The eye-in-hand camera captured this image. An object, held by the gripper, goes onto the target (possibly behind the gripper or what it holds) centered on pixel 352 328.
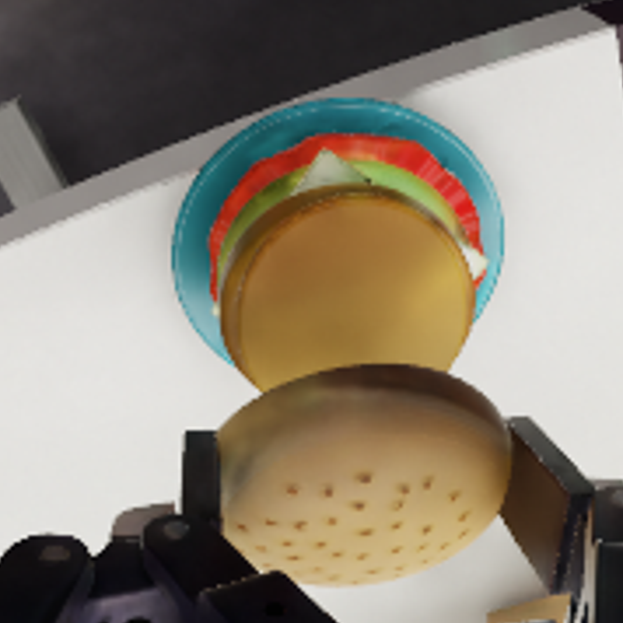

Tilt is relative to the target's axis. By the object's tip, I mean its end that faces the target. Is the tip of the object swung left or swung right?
It's swung right.
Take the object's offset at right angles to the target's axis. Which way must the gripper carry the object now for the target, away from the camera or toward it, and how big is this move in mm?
Toward the camera, 7.2 mm.
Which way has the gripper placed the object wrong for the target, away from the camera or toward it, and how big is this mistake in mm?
Away from the camera, 7.2 mm.
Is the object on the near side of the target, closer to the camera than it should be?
No
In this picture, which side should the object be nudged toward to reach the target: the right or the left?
It should be nudged toward the right.
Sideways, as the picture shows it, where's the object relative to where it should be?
Too far left
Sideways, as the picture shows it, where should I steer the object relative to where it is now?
Further right
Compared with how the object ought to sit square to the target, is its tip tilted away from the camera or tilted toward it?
Toward it
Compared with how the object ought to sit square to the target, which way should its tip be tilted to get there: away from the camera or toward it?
Away from the camera
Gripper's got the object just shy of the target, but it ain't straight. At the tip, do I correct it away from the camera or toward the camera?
Away
